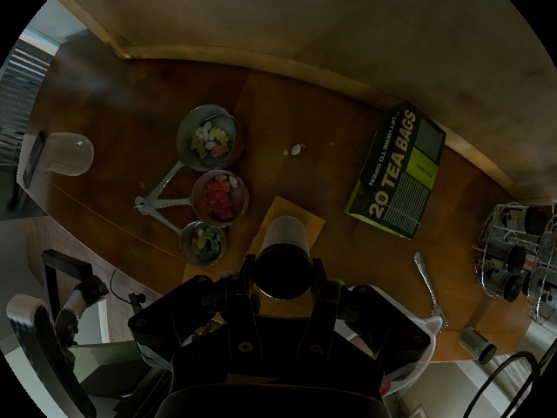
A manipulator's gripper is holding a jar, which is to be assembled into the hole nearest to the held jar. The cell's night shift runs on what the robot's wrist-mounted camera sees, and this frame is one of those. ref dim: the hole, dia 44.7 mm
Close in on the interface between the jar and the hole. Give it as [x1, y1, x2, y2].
[220, 180, 330, 290]
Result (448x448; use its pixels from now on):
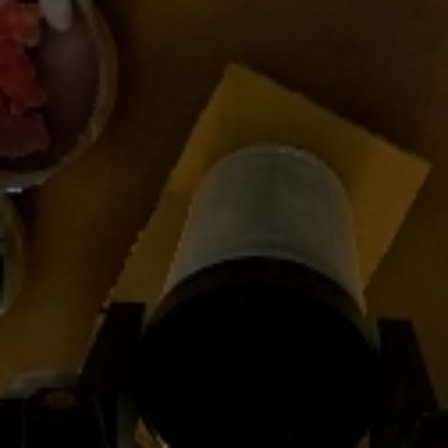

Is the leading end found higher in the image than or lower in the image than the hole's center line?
higher

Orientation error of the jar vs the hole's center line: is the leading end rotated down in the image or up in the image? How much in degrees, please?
up, 11.3 degrees

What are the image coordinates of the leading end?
(270, 217)

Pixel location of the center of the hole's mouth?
(271, 221)

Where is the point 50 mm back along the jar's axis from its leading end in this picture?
(264, 299)

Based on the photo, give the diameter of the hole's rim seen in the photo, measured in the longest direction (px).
158 px

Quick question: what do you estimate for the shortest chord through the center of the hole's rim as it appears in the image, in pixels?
154 px

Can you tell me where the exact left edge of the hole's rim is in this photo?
(192, 220)

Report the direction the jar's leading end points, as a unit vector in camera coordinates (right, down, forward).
[0.06, -0.25, 0.97]

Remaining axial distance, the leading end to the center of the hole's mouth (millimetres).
Can't tell exactly when looking along the axis: roughly 4 to 30 mm. A side view would settle it.

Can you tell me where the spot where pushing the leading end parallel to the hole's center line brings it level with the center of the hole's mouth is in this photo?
(271, 213)
